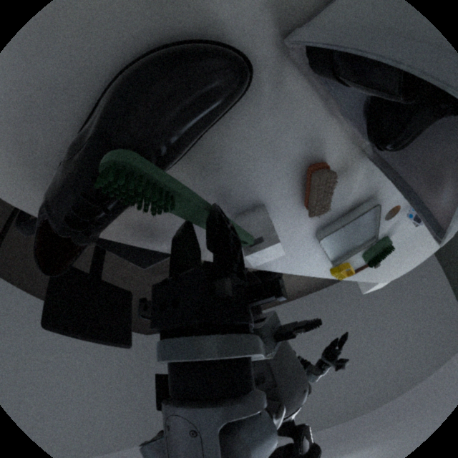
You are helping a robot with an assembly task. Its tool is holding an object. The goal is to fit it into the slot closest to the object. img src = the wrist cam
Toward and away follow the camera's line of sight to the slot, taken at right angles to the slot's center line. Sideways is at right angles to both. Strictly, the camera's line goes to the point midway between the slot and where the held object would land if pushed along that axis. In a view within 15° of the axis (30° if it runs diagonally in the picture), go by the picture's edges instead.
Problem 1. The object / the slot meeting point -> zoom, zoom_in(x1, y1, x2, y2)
zoom_in(190, 200, 290, 300)
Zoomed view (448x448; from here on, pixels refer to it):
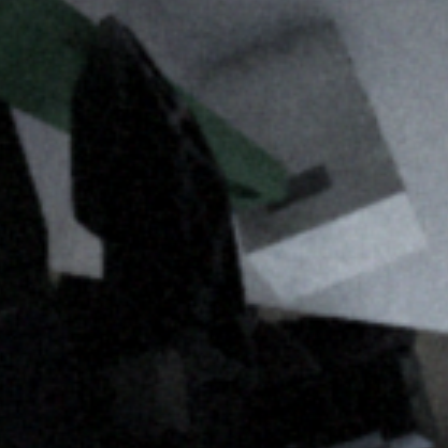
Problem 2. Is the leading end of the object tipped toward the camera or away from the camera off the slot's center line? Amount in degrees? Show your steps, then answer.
Leading end at (265, 192)
50 mm back along its center line: (180, 143)
If it were straight, that would be at (197, 98)
The difference has a component of 23.2 px toward the camera
At about 3.11 px/mm, that's 23.2 / 3.11 = 7.5 mm
Its back end leans asin(7.5 / 50) = 9° that way, so its leading end points away from the camera
Final answer: Away, 9°
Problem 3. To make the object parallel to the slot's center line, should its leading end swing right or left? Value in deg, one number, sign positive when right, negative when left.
-11
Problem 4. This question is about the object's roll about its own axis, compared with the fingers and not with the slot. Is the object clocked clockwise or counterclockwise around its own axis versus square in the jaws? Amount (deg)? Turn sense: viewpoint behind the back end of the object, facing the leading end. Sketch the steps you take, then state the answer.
Across its leading end, its midline runs from (264, 179) to (265, 205)
Square in the fingers, that would run from (261, 180) to (268, 204)
So it's rolled about 15° clockwise
Final answer: Clockwise, 15°
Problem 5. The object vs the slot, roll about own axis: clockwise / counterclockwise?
Clockwise
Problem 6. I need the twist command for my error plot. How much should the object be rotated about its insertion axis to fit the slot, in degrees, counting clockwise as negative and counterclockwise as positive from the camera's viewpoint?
17°
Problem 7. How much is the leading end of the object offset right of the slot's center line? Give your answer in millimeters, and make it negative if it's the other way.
-7.1
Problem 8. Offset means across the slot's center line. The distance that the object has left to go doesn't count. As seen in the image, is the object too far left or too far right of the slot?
Too far left
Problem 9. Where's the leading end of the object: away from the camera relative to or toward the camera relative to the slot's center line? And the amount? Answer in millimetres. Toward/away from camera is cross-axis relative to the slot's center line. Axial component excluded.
Toward, 2.0 mm
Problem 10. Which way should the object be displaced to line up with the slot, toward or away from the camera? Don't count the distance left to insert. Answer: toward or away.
away
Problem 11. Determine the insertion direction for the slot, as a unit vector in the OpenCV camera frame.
[0.41, 0.51, 0.75]
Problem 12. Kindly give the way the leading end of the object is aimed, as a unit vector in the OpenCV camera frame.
[0.49, 0.29, 0.82]
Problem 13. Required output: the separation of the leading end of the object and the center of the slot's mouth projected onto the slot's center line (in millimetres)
10.3 mm
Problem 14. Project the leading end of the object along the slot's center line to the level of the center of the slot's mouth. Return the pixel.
(276, 208)
